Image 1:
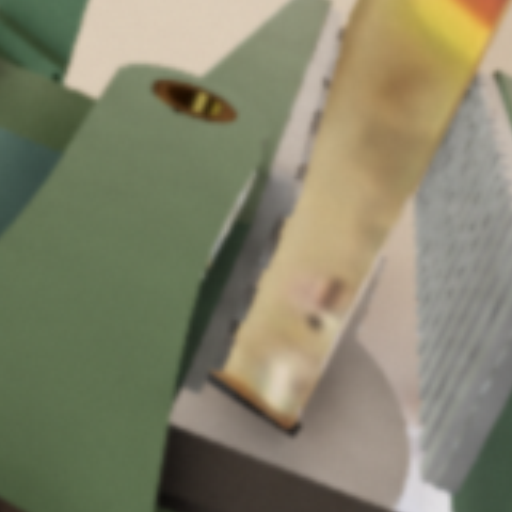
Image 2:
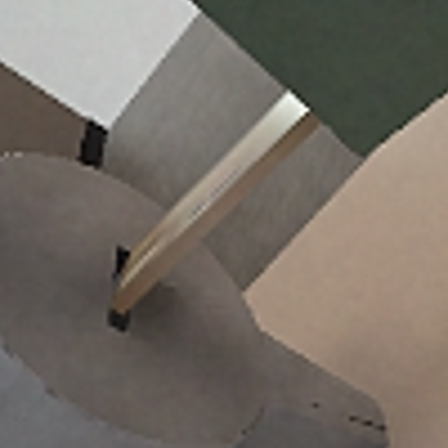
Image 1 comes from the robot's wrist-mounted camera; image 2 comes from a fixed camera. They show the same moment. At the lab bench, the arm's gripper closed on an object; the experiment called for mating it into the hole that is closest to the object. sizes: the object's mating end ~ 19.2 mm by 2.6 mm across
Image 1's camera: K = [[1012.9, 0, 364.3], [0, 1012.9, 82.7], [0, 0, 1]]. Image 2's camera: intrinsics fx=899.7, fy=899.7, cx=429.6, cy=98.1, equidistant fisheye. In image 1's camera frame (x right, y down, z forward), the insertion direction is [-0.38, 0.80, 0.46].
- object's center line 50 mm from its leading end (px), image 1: [362, 146]
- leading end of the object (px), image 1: [247, 395]
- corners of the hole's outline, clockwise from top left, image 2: [117, 245], [134, 255], [127, 334], [107, 324]
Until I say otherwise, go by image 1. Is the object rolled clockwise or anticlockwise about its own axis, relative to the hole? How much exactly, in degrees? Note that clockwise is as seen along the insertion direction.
clockwise, 11°
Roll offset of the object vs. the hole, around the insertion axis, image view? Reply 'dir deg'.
cw 11
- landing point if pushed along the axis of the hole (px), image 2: [122, 286]
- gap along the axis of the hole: 0.7 mm
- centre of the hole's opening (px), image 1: [247, 398]
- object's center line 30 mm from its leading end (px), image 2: [250, 158]
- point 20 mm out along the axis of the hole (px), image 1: [288, 314]
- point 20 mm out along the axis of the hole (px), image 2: [193, 202]
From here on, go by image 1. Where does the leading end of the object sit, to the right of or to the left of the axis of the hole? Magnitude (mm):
left, 0.3 mm
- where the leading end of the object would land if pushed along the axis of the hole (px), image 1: [245, 398]
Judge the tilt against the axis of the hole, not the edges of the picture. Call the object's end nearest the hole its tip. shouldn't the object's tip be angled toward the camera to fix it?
no
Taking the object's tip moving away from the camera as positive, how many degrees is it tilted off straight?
-6°
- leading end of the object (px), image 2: [124, 283]
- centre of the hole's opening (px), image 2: [121, 287]
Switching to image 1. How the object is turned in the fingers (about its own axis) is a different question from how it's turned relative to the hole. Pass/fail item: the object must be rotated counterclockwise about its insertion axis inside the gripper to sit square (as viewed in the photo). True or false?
True
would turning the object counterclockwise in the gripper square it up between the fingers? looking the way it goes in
yes
